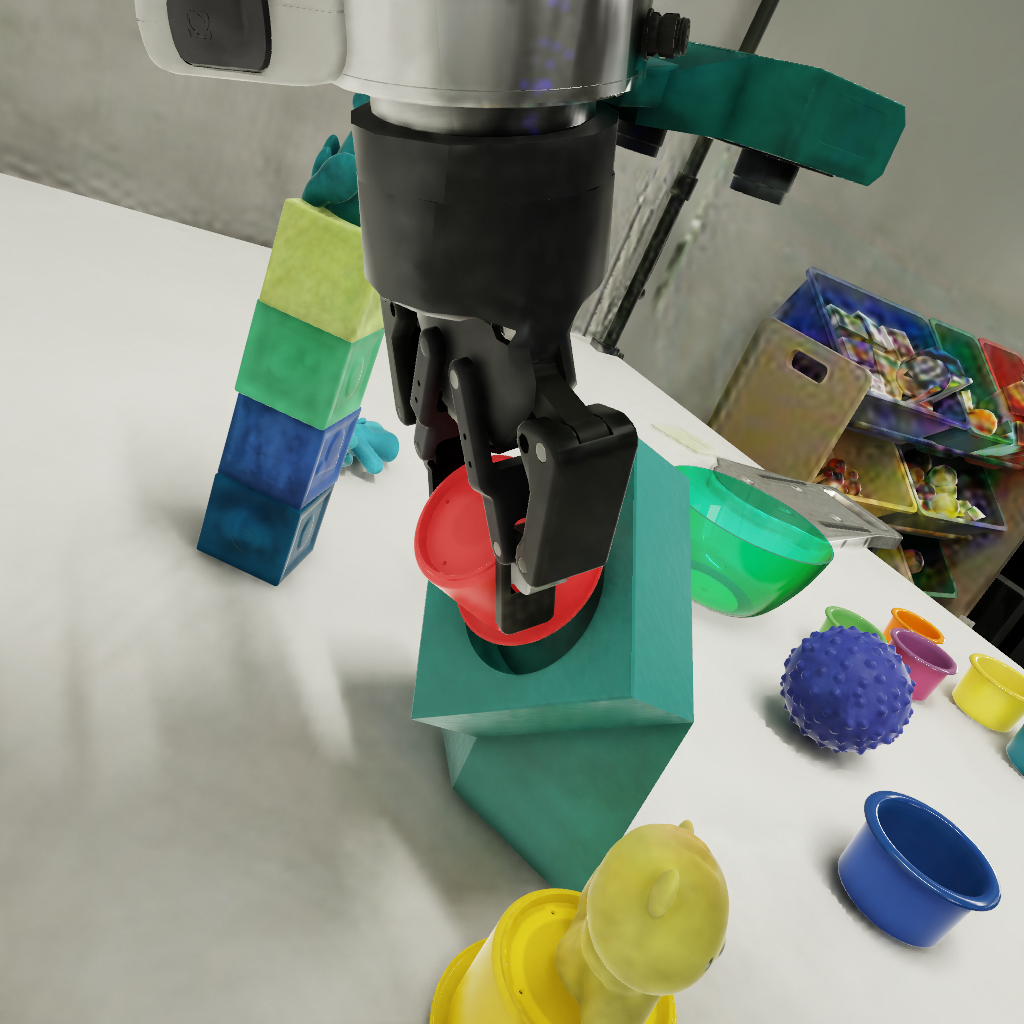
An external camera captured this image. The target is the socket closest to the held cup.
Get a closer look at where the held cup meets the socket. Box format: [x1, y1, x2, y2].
[300, 340, 710, 750]
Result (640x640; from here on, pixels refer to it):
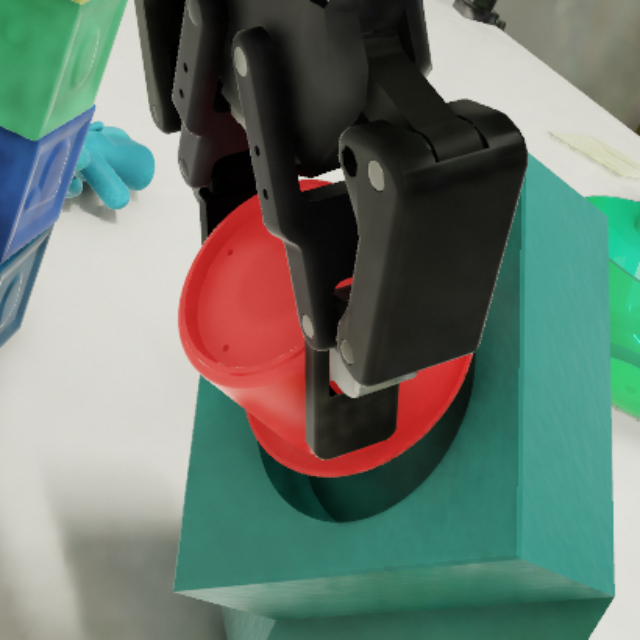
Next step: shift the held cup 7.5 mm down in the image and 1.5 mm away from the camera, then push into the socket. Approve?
No. Swing the held cup's tail end 8 degrees down in the image and 3 degrees away from the camera, pivoting on its leading end. Then make that move, and slide it straight in.
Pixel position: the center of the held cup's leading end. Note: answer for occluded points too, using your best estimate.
[359, 353]
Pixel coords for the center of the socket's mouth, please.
[359, 385]
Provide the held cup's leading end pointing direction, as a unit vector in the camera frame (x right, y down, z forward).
[0.53, 0.48, 0.70]
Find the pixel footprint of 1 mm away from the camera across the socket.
2.7
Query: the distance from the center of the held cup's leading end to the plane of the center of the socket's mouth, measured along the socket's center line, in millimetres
6.8 mm
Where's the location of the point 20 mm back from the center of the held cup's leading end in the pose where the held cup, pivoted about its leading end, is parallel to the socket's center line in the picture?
[310, 327]
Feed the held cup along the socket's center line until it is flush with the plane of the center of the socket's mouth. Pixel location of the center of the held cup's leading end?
[375, 361]
